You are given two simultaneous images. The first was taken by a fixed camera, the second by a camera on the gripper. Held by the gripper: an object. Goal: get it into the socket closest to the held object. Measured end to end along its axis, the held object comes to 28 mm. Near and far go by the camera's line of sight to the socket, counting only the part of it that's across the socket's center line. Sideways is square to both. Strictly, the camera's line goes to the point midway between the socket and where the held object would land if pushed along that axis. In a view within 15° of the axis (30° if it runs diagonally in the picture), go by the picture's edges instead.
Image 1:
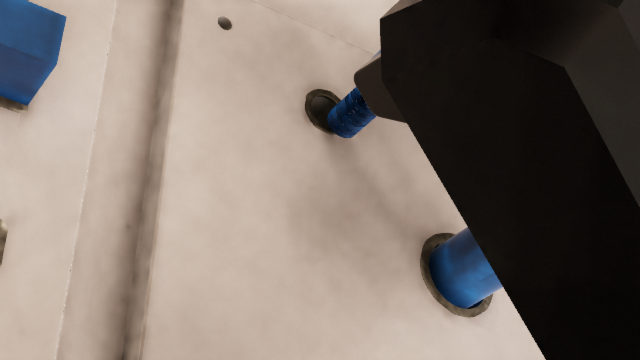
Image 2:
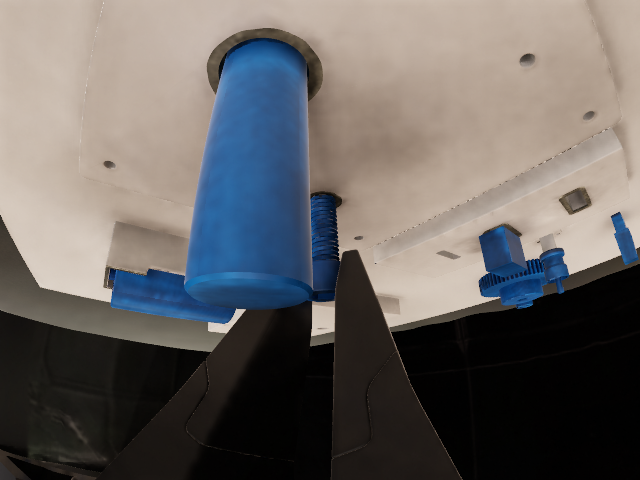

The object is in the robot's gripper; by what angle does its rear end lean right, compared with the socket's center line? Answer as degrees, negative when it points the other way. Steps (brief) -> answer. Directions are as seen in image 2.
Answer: Leading end at x=321, y=201
20 mm back along its center line: x=324, y=267
If it were straight, that would be at x=324, y=266
The difference has a component of 0.2 px left
At about 3.8 px/mm, that's 0.2 / 3.8 = 0.1 mm
Its rear end leans asin(0.1 / 20) = 0° that way
Answer: 0
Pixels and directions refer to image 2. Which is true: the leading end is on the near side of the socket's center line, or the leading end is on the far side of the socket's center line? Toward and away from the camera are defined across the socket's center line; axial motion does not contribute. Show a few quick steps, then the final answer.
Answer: Image 2: leading end at x=321, y=201, socket at x=321, y=202
Image 1: leading end at x=341, y=123, socket at x=326, y=111
Let g be the gap along the axis, d the offset away from image 2's camera, and s the offset to the right in image 2
s ≈ 0.1 mm
In image 2 it looks -0.4 mm out along the axis: 0.86 g + 0.51 d = -0.4
In image 1 it looks 4.4 mm across the axis (down is positive): -0.96 d - 0.28 s = 4.4
Solving: g = 2.3 mm, d = -4.6 mm
Answer: Near side
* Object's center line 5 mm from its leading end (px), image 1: x=353, y=112
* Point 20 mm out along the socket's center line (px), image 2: x=324, y=264
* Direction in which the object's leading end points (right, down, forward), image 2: [-0.04, -0.92, 0.39]
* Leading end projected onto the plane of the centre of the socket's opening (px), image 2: x=321, y=194
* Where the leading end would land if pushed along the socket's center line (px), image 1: x=336, y=128
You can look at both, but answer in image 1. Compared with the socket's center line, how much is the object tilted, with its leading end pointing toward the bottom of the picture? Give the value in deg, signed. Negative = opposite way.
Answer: 1
